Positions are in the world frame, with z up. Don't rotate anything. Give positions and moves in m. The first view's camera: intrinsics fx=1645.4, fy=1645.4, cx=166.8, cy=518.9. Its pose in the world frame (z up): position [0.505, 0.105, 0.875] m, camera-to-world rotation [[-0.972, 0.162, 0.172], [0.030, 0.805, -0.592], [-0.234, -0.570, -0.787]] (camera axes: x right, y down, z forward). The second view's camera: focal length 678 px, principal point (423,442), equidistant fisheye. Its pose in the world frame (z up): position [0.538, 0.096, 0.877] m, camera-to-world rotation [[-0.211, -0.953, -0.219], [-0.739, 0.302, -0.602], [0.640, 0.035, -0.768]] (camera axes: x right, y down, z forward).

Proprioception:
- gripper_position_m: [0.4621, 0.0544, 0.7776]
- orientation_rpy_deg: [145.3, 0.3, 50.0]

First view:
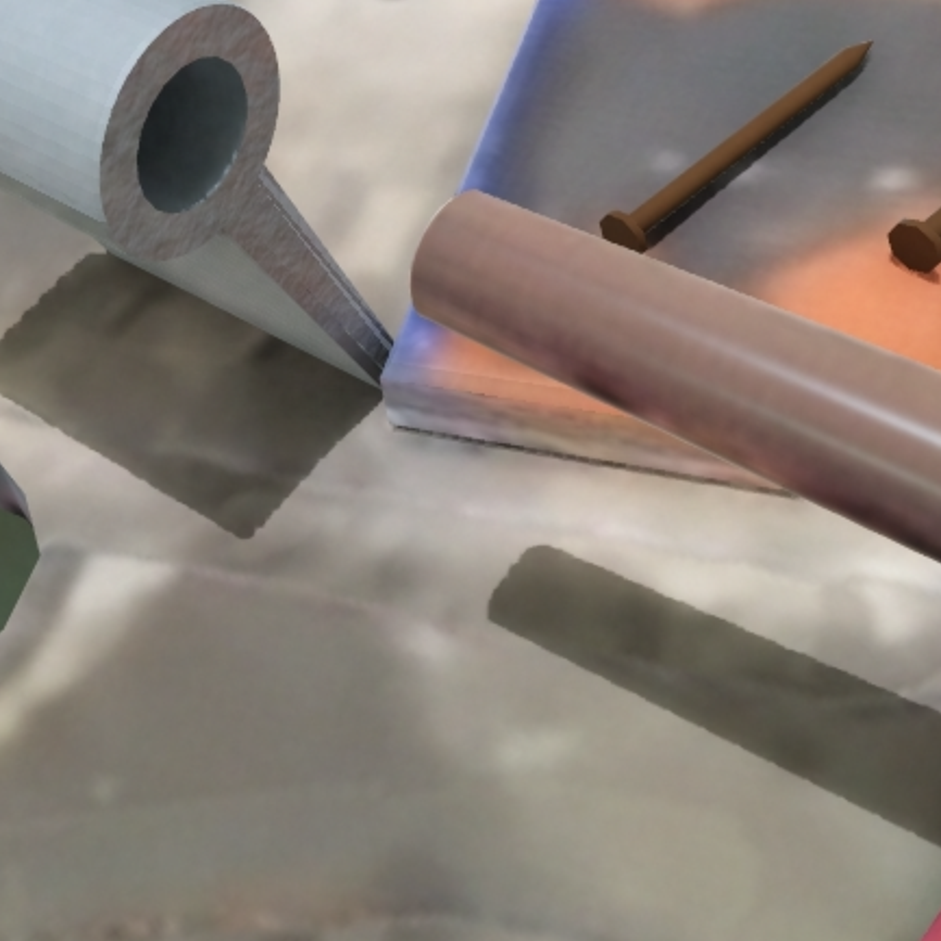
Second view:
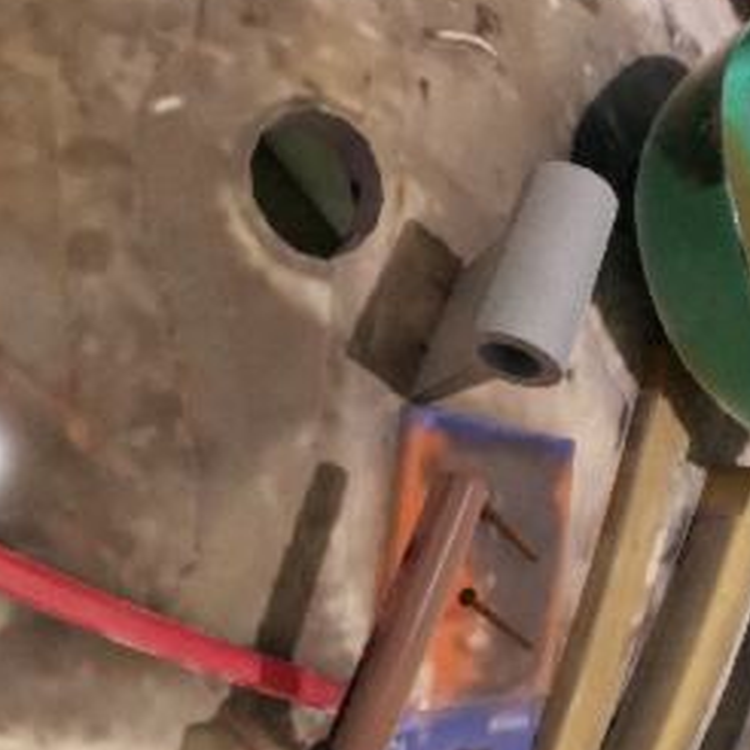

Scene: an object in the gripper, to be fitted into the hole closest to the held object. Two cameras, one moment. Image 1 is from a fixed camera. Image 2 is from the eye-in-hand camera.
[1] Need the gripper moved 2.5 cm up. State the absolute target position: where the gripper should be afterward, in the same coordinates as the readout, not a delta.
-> [0.4621, 0.0544, 0.8026]
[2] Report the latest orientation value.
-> [145.3, 0.3, 50.0]
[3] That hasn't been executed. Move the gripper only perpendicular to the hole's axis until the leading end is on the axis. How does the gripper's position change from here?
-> [-0.0002, -0.0002, 0.0001]
